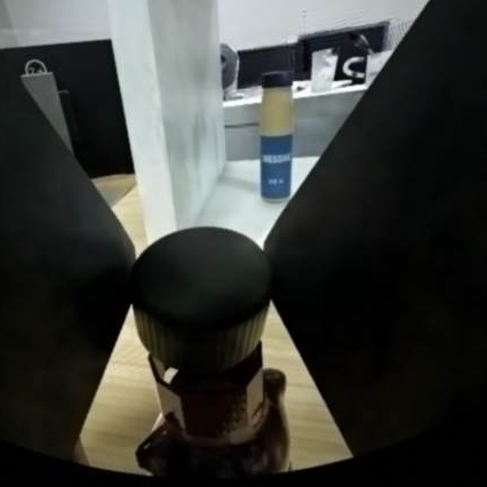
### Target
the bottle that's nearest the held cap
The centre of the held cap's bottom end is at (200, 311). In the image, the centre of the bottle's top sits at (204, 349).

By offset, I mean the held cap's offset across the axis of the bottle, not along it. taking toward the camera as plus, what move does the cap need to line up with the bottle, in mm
+5.8 mm
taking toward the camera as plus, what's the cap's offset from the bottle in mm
-5.8 mm
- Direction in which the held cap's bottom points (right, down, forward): [0.05, 0.74, 0.67]
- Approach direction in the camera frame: [0.11, 0.89, 0.44]
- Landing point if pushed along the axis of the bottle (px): (202, 335)
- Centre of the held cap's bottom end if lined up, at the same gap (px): (201, 325)
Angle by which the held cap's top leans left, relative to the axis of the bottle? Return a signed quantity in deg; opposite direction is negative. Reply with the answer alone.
-3.2
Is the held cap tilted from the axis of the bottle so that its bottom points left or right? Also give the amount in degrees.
Left, 3.2°
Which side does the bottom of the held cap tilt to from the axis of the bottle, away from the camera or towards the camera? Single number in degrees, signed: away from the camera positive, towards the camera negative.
15.9
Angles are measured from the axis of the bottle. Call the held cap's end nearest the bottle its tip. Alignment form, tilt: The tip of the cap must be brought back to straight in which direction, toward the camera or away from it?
The tip must be brought back 15.9° toward the camera.
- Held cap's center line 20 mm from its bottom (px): (199, 266)
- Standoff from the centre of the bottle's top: 9.3 mm
